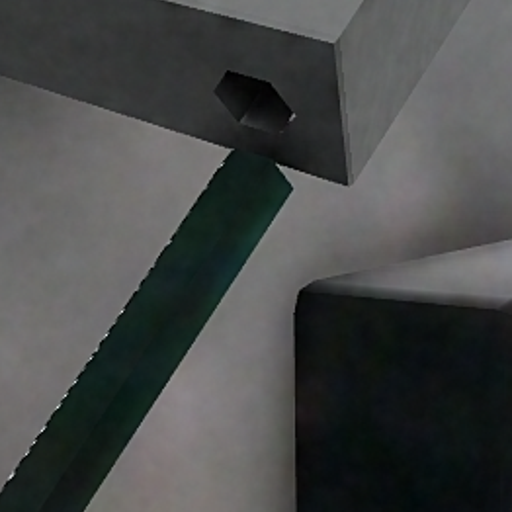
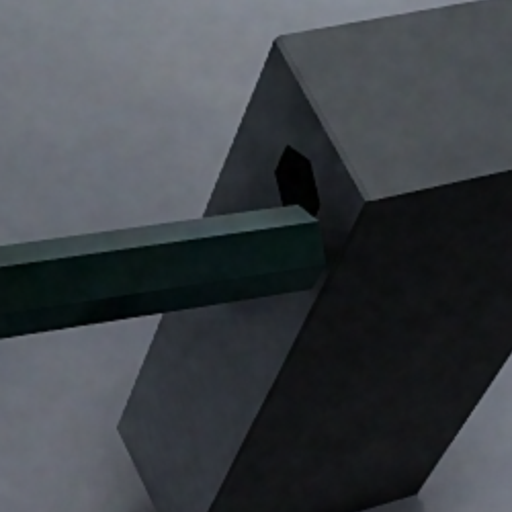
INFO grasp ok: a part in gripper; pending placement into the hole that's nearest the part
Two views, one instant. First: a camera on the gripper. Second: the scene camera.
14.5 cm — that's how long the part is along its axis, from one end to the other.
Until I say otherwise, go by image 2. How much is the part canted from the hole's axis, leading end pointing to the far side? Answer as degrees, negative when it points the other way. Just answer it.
-1
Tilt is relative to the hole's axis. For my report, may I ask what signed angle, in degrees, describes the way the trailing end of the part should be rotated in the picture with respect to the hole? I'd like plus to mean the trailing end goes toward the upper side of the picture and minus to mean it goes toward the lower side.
-4°
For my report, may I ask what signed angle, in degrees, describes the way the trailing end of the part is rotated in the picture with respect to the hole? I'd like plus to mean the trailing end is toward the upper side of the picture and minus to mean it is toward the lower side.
+4°
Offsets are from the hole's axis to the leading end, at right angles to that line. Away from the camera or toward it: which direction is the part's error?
Toward the camera.
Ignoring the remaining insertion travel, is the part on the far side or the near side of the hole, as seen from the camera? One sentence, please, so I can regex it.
It is on the near side.
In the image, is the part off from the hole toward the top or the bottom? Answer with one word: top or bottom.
bottom
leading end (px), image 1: [256, 176]
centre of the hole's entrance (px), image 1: [253, 103]
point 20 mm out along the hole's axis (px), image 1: [140, 274]
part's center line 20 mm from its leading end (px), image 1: [150, 336]
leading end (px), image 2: [305, 246]
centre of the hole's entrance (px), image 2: [297, 188]
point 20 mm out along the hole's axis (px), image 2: [109, 228]
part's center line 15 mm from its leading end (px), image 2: [159, 268]
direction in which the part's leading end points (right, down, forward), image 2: [0.88, -0.17, 0.44]
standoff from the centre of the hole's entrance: 3 mm
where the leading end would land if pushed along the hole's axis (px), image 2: [332, 240]
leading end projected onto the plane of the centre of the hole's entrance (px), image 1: [271, 153]
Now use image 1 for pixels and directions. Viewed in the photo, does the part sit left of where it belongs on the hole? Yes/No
No
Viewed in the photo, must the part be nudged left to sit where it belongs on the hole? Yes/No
Yes
